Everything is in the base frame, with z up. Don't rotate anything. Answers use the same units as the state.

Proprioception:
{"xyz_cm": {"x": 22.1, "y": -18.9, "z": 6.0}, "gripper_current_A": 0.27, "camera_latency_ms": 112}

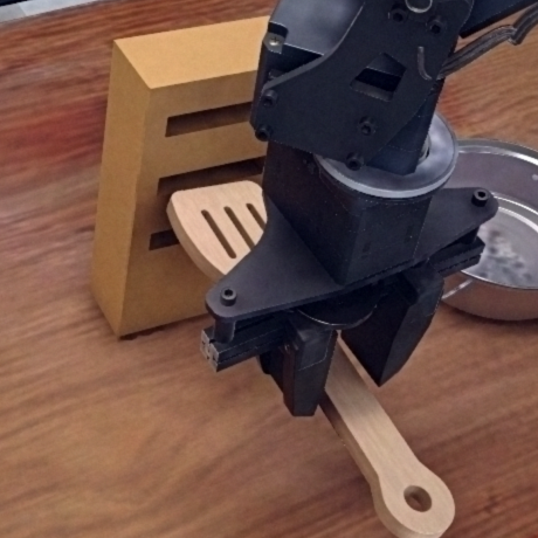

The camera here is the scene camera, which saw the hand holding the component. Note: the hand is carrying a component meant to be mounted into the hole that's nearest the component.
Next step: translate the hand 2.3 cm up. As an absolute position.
{"x": 22.1, "y": -18.9, "z": 8.3}
